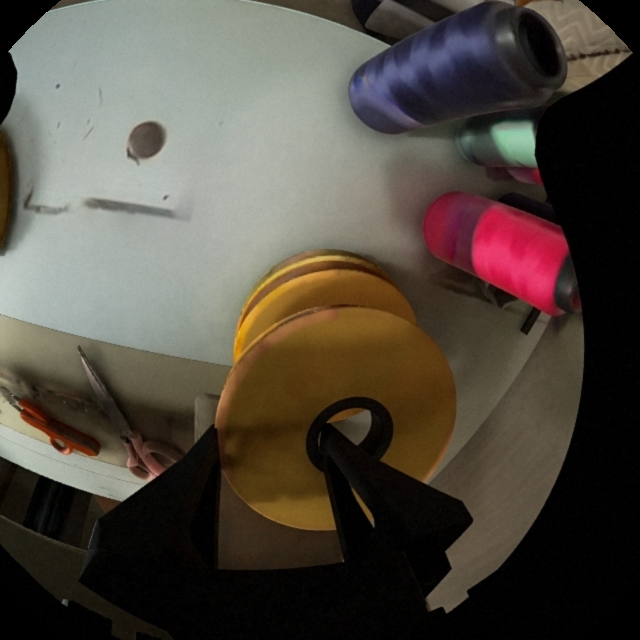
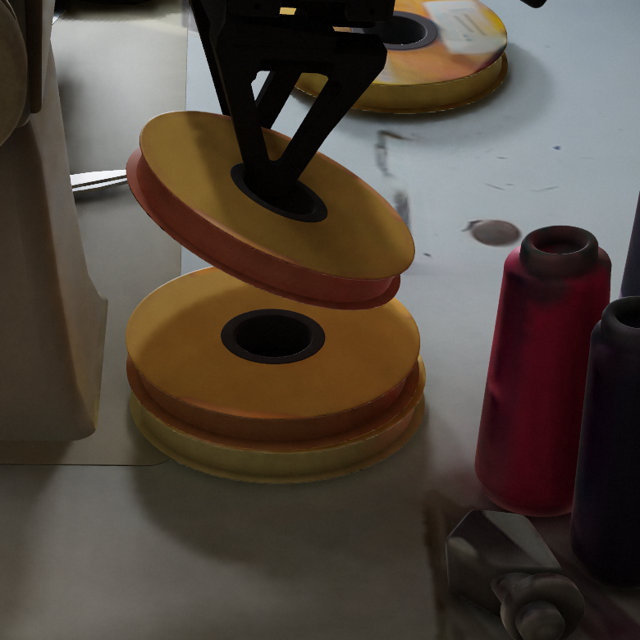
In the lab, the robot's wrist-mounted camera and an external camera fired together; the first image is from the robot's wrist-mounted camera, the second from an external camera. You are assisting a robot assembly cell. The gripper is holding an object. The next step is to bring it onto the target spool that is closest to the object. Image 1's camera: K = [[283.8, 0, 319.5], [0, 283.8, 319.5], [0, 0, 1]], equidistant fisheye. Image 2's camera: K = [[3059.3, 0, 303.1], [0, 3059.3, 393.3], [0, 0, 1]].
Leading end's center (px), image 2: (264, 224)
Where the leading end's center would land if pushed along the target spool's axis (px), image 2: (261, 329)
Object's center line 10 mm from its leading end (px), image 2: (274, 203)
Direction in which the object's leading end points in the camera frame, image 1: [-0.23, -0.09, 0.97]
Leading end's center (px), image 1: (342, 425)
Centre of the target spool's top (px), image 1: (331, 361)

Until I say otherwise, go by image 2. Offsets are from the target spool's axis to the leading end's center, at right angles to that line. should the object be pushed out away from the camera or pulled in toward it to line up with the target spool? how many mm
pulled in toward the camera, 5 mm

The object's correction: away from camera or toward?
Toward the camera.
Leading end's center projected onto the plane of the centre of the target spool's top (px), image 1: (322, 365)
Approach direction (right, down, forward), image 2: [-0.03, 0.84, 0.54]
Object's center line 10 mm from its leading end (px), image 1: (348, 434)
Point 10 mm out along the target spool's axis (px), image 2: (273, 314)
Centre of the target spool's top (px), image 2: (272, 335)

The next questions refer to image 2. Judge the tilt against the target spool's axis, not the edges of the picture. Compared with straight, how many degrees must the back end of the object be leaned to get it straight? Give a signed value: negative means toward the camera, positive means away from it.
-5°
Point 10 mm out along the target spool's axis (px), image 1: (335, 371)
